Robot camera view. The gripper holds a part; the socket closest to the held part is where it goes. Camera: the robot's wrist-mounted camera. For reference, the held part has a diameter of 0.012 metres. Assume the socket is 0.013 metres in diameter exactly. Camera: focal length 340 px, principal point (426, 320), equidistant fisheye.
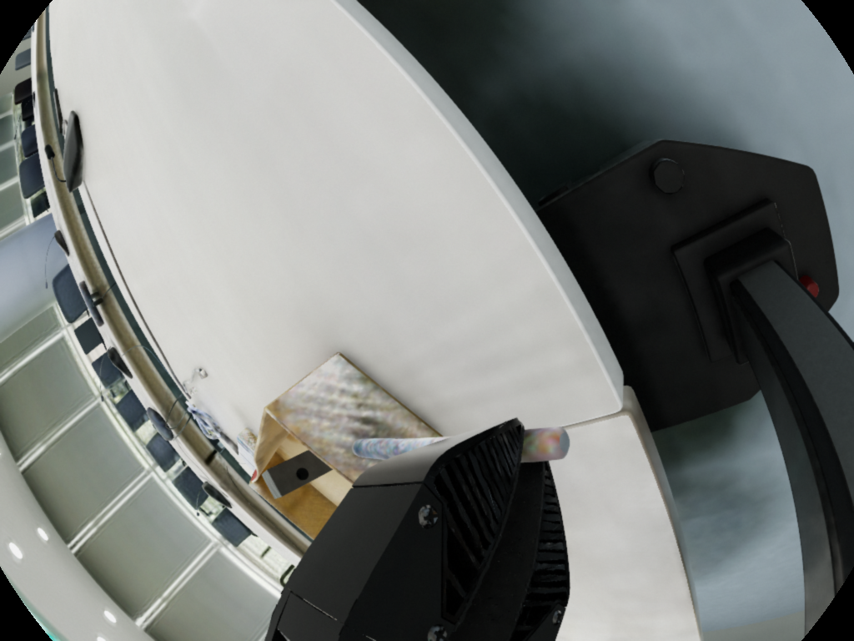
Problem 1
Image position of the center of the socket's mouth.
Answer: (302, 474)
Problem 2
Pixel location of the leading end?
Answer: (358, 447)
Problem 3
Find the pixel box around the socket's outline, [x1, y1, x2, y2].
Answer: [296, 467, 308, 480]
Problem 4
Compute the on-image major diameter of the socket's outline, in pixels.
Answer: 13 px
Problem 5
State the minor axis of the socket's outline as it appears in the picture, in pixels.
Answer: 12 px
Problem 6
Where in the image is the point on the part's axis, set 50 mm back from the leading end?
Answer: (398, 449)
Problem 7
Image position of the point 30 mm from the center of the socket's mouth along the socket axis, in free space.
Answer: (310, 470)
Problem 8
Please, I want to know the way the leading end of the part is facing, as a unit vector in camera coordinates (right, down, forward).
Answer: [-0.57, 0.30, 0.76]
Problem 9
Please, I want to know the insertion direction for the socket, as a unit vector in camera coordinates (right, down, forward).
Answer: [-0.55, 0.51, 0.67]
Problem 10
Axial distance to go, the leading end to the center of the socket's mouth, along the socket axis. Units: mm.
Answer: Unclear at this size: probably 130 to 166 mm. A closer look would help.
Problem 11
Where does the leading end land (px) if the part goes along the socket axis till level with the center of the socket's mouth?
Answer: (304, 475)
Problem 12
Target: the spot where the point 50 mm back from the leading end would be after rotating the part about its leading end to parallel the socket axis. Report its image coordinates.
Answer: (396, 427)
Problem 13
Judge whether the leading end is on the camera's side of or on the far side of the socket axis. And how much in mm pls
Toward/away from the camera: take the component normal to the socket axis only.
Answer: Far side, 0.7 mm
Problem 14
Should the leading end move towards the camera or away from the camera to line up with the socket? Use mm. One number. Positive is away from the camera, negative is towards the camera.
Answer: -0.7
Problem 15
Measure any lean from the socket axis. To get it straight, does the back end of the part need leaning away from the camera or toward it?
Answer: Away from the camera
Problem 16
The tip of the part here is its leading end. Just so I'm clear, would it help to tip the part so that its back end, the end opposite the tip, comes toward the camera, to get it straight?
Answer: No
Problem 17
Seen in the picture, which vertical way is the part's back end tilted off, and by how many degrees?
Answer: Down, 12°
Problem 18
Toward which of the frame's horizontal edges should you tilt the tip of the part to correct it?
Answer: Toward the bottom edge
